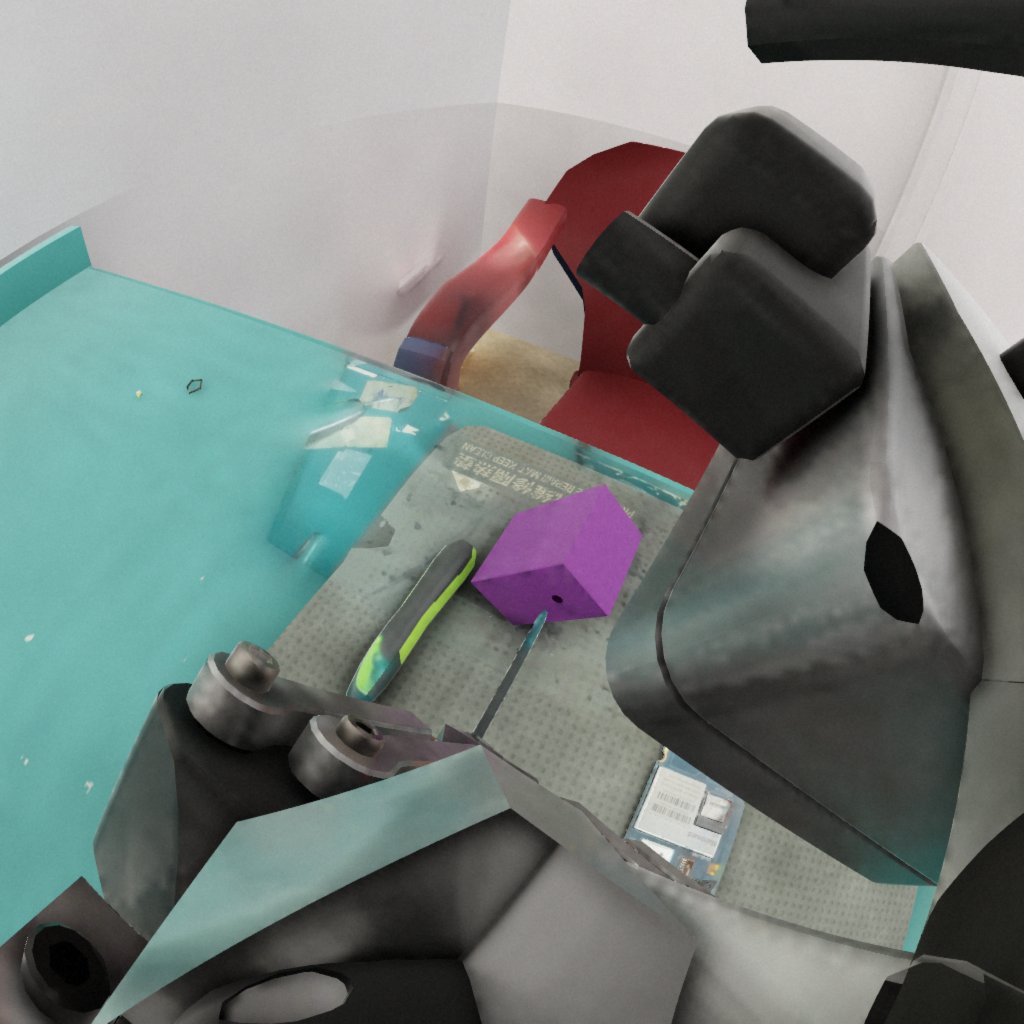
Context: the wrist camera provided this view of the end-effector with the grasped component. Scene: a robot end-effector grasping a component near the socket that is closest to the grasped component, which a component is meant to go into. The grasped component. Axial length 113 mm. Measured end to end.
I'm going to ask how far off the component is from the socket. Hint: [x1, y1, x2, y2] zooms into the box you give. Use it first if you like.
[470, 580, 590, 700]
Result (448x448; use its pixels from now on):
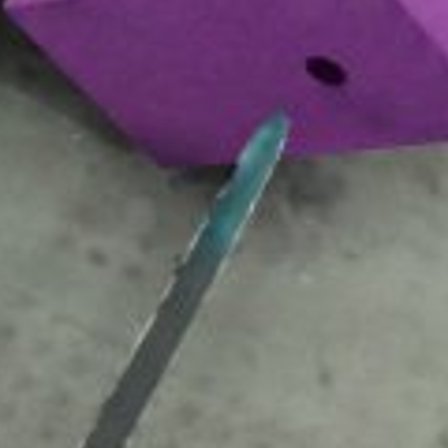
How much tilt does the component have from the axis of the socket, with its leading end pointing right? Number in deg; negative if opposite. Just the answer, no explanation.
0
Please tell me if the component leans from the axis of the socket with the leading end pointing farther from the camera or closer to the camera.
Farther
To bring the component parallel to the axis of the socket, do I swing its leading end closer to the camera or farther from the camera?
Closer
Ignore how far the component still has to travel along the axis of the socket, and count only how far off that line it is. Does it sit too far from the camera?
Yes.
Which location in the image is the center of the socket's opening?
(325, 71)
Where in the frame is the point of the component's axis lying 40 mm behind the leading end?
(121, 413)
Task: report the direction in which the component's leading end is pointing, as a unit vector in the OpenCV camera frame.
[0.40, -0.55, 0.73]
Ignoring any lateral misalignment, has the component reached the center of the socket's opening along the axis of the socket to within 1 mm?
No
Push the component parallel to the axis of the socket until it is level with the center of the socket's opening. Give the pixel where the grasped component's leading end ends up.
(305, 71)
